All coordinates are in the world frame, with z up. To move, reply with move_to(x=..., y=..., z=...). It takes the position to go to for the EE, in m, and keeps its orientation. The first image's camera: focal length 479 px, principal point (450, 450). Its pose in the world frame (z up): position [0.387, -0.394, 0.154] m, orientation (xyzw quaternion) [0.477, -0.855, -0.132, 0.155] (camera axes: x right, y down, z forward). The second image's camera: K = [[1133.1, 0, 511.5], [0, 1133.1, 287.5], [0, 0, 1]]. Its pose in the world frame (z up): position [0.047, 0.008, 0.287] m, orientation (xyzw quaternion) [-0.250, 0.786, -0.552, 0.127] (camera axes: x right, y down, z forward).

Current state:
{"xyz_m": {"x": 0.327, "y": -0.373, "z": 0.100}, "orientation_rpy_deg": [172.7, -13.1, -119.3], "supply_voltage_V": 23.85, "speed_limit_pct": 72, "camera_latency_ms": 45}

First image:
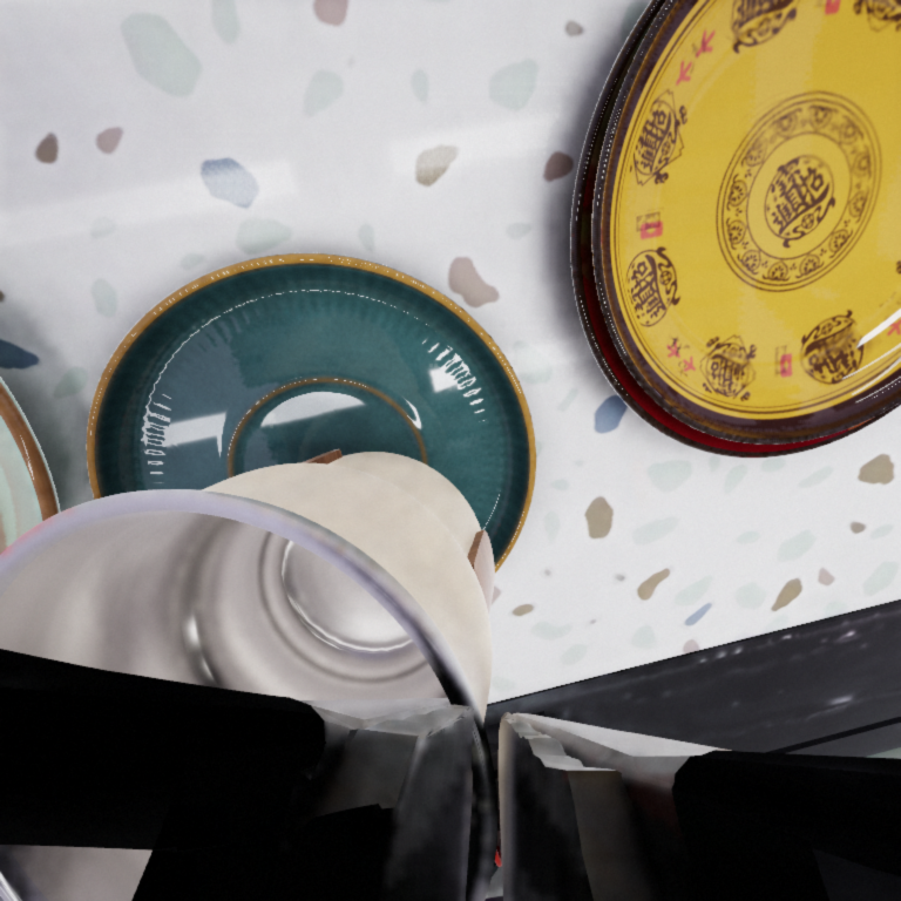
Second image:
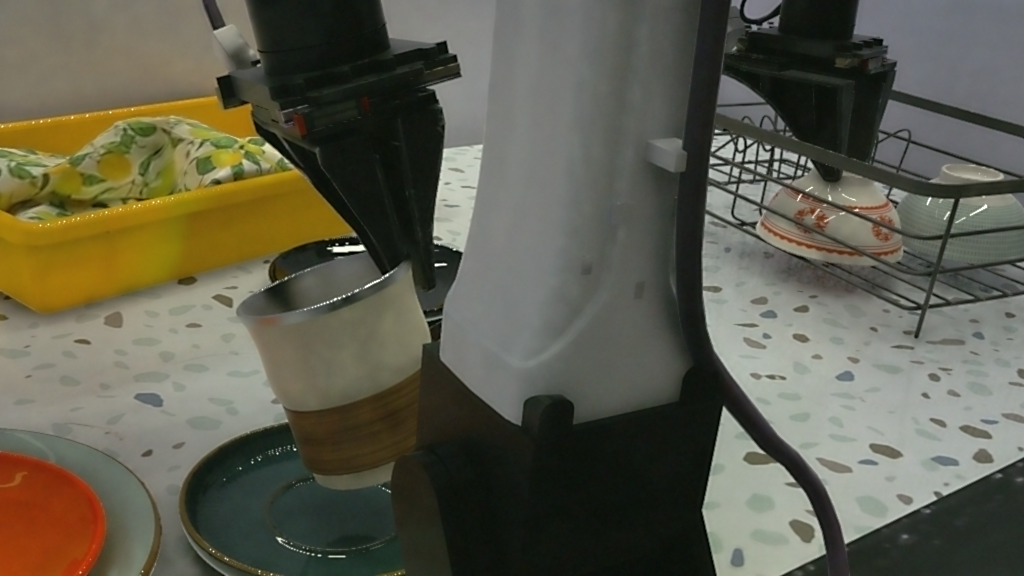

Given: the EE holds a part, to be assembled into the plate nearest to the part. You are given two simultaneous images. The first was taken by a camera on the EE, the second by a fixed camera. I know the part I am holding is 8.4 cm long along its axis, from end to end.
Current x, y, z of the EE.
{"x": 0.327, "y": -0.373, "z": 0.100}
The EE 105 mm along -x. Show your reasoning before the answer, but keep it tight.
Now at {"x": 0.327, "y": -0.373, "z": 0.100}
Move by {"x": -0.105, "y": 0.000, "z": 0.000}
x: 0.327 - 0.105 = 0.222
y: -0.373 + 0.000 = -0.373
z: 0.100 + 0.000 = 0.100
=> move_to(x=0.222, y=-0.373, z=0.100)
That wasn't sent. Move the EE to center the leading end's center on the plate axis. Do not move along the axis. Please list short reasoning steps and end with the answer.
Now at {"x": 0.327, "y": -0.373, "z": 0.100}
Move by {"x": 0.020, "y": 0.007, "z": 0.000}
x: 0.327 + 0.020 = 0.347
y: -0.373 + 0.007 = -0.366
z: 0.100 + 0.000 = 0.100
=> move_to(x=0.347, y=-0.366, z=0.100)
